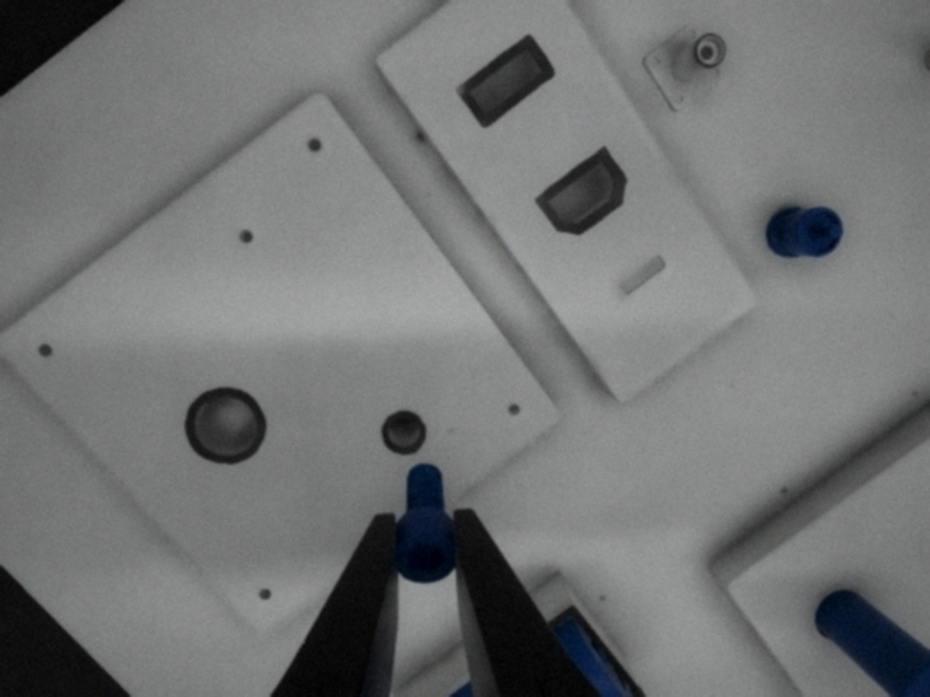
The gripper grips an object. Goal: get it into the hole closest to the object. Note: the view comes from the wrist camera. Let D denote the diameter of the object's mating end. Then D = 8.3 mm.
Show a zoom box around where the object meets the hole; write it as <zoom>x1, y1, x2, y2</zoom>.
<zoom>350, 360, 540, 550</zoom>
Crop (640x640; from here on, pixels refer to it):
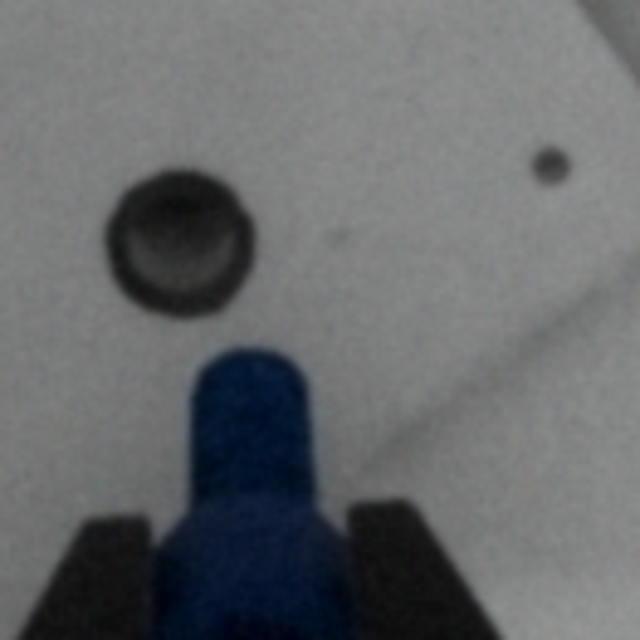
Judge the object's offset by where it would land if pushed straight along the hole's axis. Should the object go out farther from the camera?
No
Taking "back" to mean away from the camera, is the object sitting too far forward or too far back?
too far back
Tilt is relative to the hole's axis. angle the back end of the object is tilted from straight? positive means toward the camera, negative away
-13°
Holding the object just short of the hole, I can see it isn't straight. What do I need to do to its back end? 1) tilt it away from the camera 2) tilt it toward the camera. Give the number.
2
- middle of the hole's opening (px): (180, 245)
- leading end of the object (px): (249, 392)
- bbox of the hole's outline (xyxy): [128, 194, 232, 295]
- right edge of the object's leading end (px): (309, 391)
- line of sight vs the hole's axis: 16°
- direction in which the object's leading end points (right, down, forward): [-0.08, -0.37, 0.93]
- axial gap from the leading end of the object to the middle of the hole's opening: 31.4 mm
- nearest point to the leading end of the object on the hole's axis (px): (174, 372)
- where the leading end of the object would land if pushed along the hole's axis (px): (242, 262)
